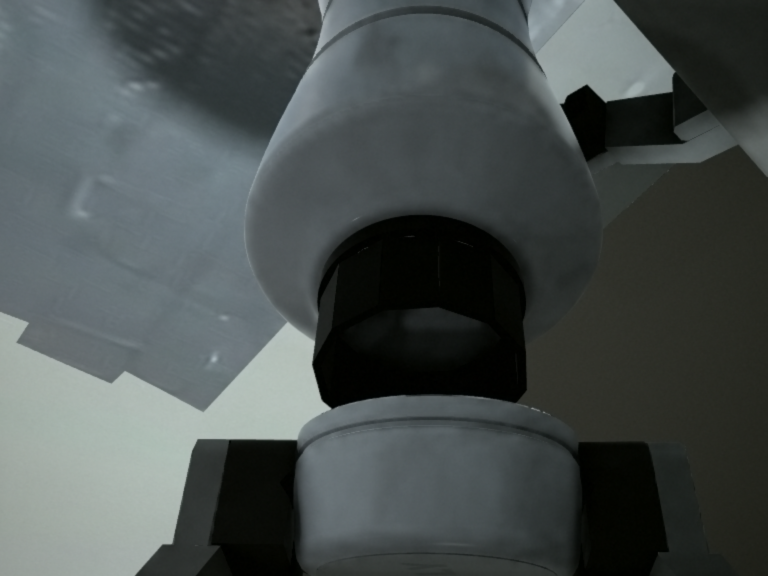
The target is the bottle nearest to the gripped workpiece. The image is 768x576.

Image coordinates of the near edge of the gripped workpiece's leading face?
(437,392)

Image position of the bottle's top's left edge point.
(312,376)

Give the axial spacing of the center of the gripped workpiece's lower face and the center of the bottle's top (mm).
15 mm

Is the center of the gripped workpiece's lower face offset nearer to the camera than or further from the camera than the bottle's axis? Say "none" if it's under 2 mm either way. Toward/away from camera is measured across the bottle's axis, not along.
Nearer

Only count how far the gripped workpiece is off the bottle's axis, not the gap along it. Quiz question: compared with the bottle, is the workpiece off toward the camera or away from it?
Toward it

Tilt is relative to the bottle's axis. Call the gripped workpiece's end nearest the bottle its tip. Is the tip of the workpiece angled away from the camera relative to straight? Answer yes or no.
no

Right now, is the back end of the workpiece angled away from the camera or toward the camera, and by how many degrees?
Away from the camera, 19 degrees

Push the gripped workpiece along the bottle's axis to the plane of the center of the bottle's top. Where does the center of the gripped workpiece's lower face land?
(436,365)

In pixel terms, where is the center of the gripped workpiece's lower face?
(436,443)

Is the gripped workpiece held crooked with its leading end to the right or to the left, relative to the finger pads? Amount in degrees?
0 deg

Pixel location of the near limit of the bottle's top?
(419,299)

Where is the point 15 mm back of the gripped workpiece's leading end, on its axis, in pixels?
(436,549)

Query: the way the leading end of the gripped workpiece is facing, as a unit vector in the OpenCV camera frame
[0.03, -0.88, 0.47]

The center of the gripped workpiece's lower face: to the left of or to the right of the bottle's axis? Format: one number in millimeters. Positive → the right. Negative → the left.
3

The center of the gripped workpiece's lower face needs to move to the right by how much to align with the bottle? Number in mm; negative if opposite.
-3
